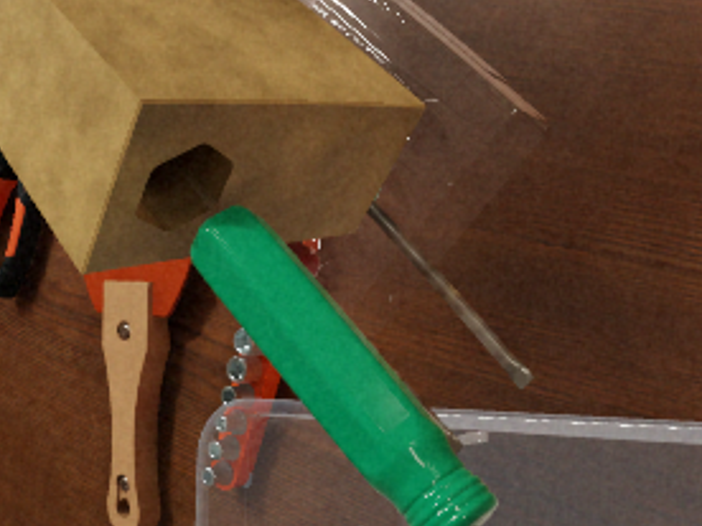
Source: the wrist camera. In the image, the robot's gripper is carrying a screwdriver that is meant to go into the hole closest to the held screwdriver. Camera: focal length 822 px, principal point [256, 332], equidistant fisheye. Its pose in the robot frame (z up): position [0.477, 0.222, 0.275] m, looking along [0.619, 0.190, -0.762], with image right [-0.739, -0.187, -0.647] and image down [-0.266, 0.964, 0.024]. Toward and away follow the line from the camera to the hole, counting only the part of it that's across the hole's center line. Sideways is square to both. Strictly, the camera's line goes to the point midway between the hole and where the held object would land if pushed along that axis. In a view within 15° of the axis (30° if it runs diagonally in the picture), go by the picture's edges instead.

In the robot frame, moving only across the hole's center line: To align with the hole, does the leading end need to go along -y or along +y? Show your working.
Move right ≈ 0.1 mm, along [-0.43, -0.77, -0.48]
Move to the far side ≈ -1.8 mm, along [0.23, 0.42, -0.88]
y: 0.1 × -0.77 + -1.8 × 0.42 = -0.8 mm
Answer: -y
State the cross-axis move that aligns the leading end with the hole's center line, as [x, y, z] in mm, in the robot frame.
[-0.4, -0.8, 1.5]
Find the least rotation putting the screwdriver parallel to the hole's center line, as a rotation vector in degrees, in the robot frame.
[0, 1, 0]
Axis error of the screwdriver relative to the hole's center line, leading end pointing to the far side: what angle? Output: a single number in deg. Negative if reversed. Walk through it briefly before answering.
If it were straight, the screwdriver would be seen about 56° from end-on
It's seen about 57° from end-on
Its back end leans 57 - 56 = 1° to the far side, so its leading end points to the near side
Answer: -1
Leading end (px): [218, 228]
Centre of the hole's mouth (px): [185, 189]
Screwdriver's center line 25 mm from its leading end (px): [326, 359]
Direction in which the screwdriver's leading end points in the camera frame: [-0.56, -0.71, 0.44]
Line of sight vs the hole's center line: 52°
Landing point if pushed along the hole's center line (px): [190, 195]
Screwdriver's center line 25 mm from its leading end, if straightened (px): [325, 358]
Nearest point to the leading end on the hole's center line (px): [213, 222]
